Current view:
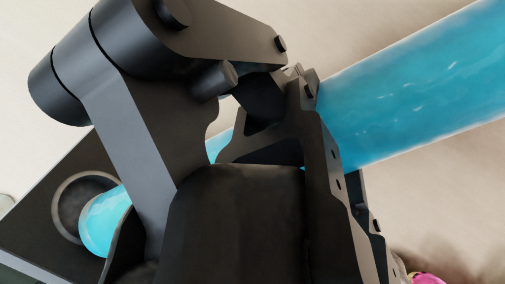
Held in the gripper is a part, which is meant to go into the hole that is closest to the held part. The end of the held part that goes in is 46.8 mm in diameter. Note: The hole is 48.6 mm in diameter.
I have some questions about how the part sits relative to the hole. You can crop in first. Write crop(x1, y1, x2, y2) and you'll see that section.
crop(0, 84, 200, 284)
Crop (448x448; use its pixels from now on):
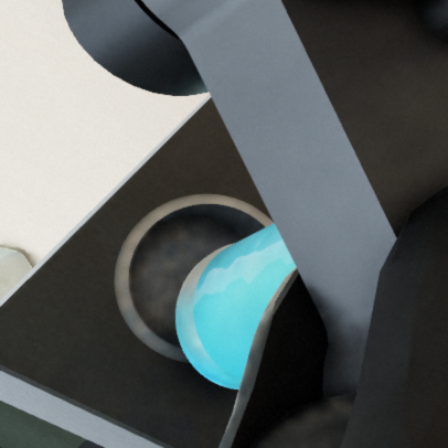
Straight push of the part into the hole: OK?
No. Tilt the part's back end 7.1 degrees to the near side, pivoting on its leading end. Shift the part 16.6 mm toward the top of the picture and 1.1 mm to the near side. Then push it straight in.
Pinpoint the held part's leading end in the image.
(246, 315)
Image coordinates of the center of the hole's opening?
(214, 274)
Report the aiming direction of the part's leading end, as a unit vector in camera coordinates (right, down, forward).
[-0.83, 0.40, 0.39]
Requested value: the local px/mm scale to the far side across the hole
3.2
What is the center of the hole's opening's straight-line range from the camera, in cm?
23.2 cm
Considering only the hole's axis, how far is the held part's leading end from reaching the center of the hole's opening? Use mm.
4.4 mm
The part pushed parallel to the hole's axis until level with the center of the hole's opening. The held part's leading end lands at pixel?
(239, 318)
